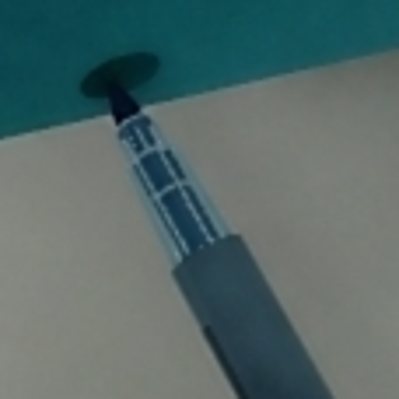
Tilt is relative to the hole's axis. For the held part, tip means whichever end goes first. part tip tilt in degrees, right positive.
-7
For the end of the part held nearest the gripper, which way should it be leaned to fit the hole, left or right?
left
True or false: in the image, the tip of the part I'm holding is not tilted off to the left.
False
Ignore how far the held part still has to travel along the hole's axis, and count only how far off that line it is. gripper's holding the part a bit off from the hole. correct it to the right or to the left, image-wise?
to the right
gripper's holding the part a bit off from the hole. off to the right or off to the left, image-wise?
to the left
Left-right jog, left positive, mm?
-1.7 mm
